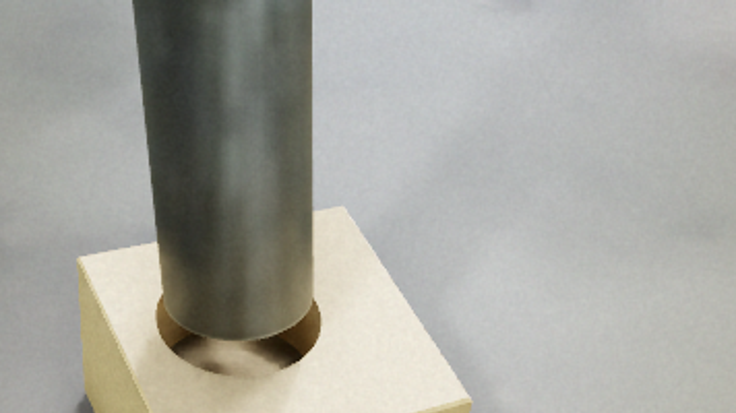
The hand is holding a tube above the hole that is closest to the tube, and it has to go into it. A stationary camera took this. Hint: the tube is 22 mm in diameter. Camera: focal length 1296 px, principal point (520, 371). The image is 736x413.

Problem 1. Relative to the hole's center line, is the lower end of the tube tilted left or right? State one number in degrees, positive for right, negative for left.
5
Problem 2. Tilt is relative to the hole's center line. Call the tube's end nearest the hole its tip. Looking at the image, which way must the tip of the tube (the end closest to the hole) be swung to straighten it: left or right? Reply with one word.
left
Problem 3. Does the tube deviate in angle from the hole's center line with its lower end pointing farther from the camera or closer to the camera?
closer
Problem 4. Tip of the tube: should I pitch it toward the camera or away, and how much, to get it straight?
Away, 5°
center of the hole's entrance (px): (239, 317)
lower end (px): (239, 294)
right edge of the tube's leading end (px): (313, 295)
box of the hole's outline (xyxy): [156, 262, 321, 376]
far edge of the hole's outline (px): (243, 262)
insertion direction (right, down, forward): [-0.20, 0.68, 0.71]
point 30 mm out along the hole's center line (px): (249, 160)
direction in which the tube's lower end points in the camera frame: [-0.10, 0.75, 0.66]
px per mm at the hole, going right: 6.7
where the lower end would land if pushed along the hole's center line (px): (237, 316)
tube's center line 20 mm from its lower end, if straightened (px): (245, 190)
